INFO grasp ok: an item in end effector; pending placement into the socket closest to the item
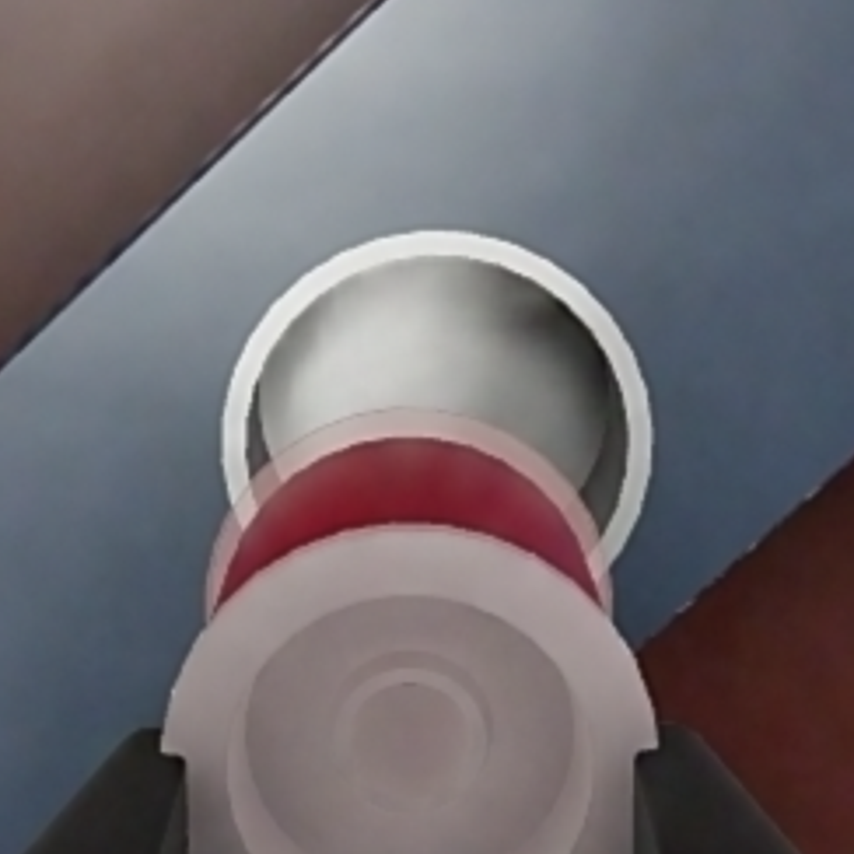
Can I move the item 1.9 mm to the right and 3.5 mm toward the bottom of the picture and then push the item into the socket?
No. That move goes the wrong way. Shift the item 1.9 mm to the right and 3.5 mm toward the top of the picture. Then slide it straight in.
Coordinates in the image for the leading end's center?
(408, 602)
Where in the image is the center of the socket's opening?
(437, 445)
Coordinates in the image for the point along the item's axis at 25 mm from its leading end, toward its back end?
(409, 753)
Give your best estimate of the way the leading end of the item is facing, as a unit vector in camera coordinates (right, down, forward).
[-0.01, -0.22, 0.98]
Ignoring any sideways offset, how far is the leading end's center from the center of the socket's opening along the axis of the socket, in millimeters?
Unclear when looking along the axis: probably 20 to 36 mm. A side view would help.
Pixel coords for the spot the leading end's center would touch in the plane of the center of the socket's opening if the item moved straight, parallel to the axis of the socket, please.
(408, 496)
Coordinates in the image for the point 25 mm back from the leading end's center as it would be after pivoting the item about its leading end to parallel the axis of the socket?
(410, 752)
